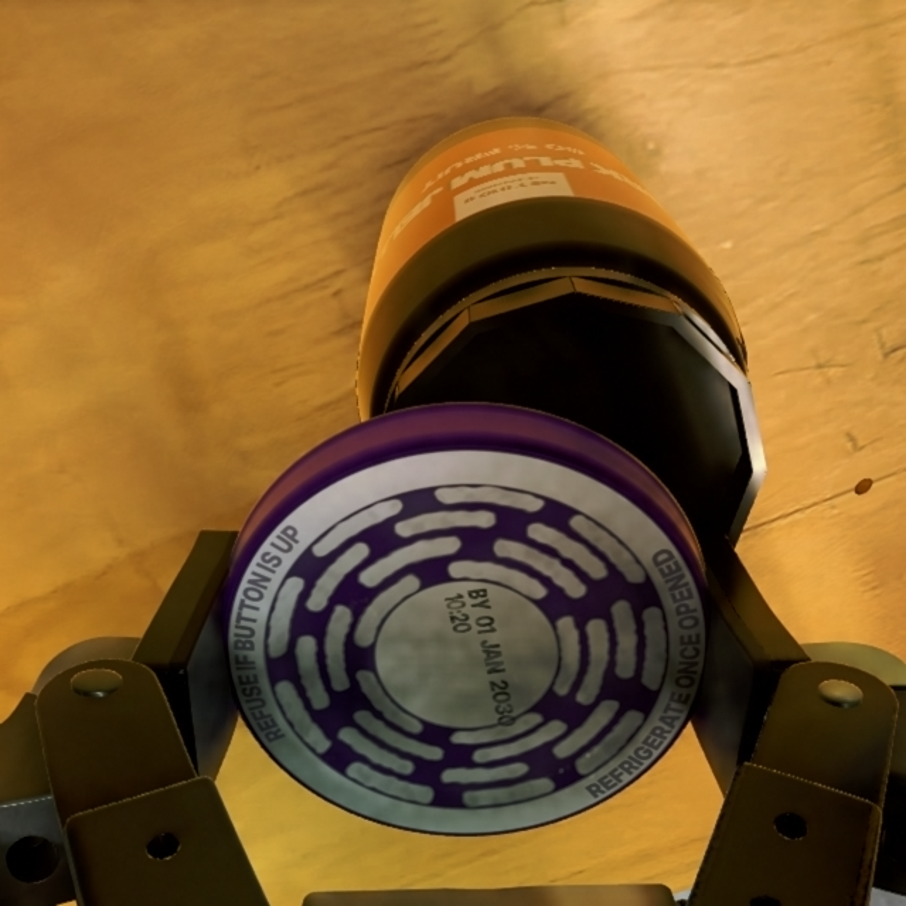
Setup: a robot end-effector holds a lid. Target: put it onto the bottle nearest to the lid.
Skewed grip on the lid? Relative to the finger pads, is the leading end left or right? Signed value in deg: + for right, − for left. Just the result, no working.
0
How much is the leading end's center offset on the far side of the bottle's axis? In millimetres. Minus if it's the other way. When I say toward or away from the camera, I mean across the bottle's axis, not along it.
8.3
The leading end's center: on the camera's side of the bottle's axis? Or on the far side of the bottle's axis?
Far side
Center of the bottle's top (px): (571, 477)
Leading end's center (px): (465, 619)
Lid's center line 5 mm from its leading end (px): (466, 641)
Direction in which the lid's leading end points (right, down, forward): [0.00, -0.45, 0.89]
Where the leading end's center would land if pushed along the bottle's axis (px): (463, 538)
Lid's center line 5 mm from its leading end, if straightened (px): (466, 641)
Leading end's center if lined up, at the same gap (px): (589, 553)
